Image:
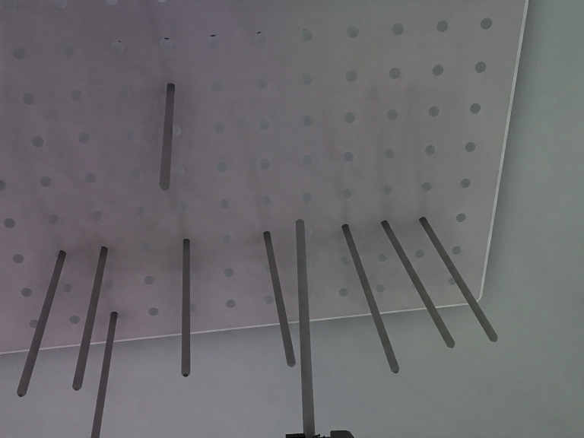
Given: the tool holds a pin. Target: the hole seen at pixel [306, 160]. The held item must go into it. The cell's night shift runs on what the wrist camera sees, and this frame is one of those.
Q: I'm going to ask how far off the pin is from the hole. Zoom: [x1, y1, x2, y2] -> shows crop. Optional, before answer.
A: [180, 90, 460, 370]
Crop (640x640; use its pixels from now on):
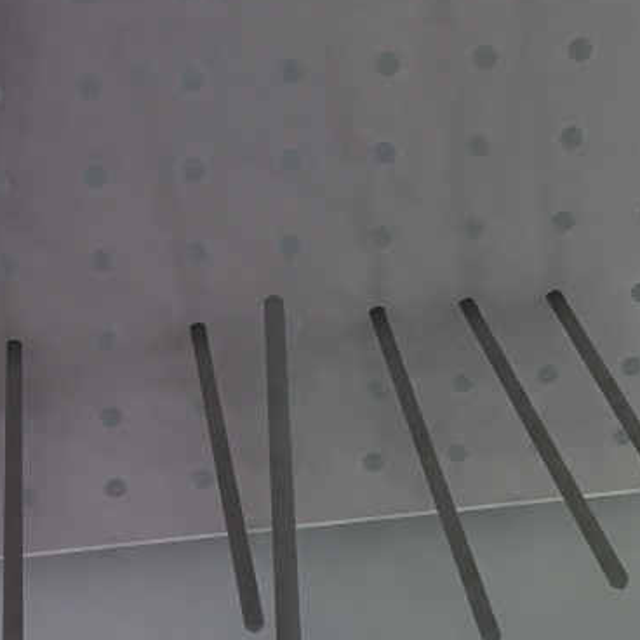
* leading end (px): (273, 298)
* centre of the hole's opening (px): (289, 161)
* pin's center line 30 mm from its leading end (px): (286, 592)
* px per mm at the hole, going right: 9.8
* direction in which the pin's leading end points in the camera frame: [-0.02, -0.68, 0.74]
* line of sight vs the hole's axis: 26°
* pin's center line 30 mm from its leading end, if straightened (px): (337, 519)
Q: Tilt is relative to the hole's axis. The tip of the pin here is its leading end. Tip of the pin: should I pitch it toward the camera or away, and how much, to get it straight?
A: Away, 11°
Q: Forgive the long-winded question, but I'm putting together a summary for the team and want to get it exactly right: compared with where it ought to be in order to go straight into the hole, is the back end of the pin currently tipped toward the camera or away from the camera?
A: Away
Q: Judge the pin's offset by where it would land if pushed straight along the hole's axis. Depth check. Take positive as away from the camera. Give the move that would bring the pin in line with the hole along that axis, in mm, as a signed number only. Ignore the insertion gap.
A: +4
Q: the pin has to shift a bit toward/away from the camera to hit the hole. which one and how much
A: away, 4 mm
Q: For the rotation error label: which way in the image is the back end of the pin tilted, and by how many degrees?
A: Left, 10°
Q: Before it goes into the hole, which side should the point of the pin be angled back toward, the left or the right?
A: It should be angled back toward the left.
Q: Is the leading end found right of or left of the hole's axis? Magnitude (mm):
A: left, 5 mm
